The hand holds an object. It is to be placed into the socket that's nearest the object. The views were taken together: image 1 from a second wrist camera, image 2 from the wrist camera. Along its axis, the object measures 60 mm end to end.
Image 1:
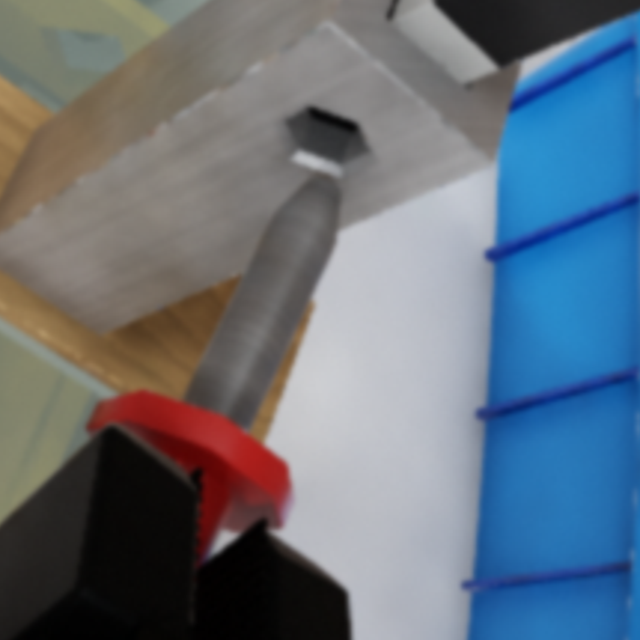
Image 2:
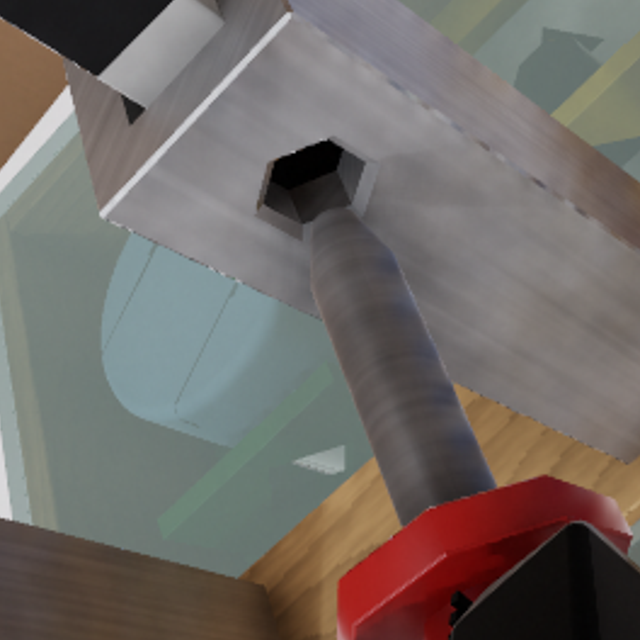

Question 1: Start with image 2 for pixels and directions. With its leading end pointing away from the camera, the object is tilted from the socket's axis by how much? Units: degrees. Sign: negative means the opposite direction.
-5
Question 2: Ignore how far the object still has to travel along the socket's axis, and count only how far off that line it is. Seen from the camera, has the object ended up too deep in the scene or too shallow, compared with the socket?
Too shallow
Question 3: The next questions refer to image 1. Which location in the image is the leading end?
(324, 187)
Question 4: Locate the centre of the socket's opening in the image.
(325, 141)
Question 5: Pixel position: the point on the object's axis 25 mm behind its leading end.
(209, 427)
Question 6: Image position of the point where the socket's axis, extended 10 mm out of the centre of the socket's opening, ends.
(292, 228)
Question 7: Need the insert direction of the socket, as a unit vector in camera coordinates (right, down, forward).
[0.36, -0.87, 0.33]
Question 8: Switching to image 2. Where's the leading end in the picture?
(332, 221)
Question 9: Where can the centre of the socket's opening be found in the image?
(317, 189)
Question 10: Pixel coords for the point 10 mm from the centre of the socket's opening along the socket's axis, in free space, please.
(357, 283)
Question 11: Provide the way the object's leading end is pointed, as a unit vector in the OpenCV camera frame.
[-0.34, -0.70, 0.63]
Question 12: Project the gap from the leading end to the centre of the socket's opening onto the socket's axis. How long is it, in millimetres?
5.3 mm
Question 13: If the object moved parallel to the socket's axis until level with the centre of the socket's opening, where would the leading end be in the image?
(311, 173)
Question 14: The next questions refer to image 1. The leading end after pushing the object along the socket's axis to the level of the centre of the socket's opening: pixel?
(341, 142)
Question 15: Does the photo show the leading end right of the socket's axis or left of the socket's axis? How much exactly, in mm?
Right, 1.4 mm
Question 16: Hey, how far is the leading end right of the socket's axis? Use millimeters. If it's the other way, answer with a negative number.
1.4
